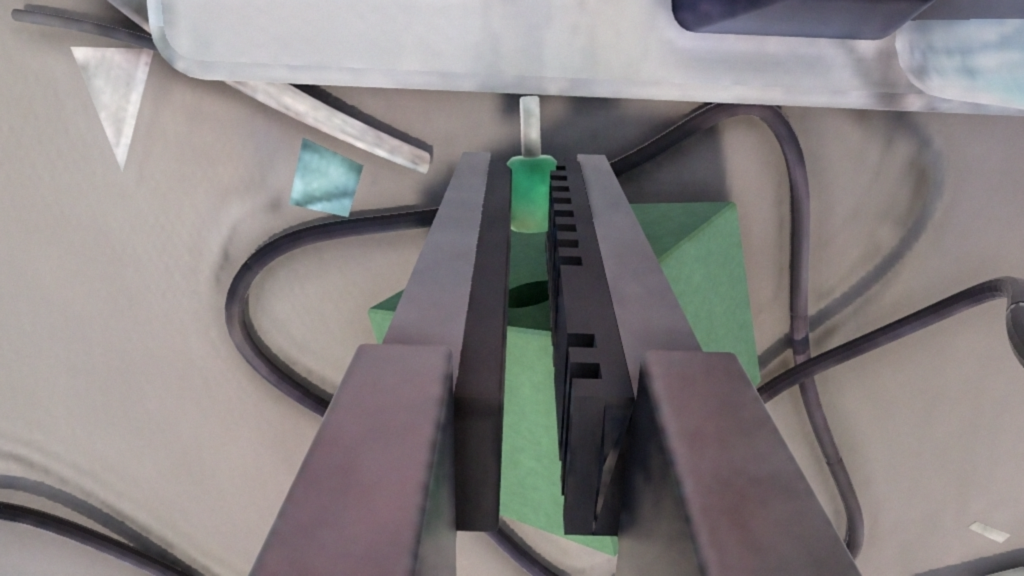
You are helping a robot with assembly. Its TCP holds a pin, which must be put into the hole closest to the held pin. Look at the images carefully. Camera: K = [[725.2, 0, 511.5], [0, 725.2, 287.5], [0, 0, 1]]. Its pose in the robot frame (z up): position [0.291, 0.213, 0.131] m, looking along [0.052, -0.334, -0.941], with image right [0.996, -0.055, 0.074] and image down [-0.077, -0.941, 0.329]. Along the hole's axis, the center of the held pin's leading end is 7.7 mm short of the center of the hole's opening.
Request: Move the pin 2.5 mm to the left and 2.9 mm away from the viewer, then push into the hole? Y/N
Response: No. That move goes the wrong way. Tilt the pin's back end 11° to the left and 3° toward the viewer, pivoting on its leading end. Shift the pin 2.5 mm to the left and 2.9 mm toward the viewer. Then guide it straight in.

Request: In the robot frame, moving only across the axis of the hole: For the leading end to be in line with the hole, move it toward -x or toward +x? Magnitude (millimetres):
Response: 2.6 mm -x

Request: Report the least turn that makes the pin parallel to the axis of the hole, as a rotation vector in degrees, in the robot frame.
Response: [3, 1, 12]

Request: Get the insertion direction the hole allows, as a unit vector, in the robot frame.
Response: [0.18, -0.98, 0.00]
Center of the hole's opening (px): [529, 293]
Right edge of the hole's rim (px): [562, 285]
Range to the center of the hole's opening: 9.5 cm
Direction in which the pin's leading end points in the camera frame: [0.04, 0.96, 0.29]
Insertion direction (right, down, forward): [0.24, 0.91, 0.34]
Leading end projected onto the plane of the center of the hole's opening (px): [546, 281]
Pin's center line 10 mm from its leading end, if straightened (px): [515, 153]
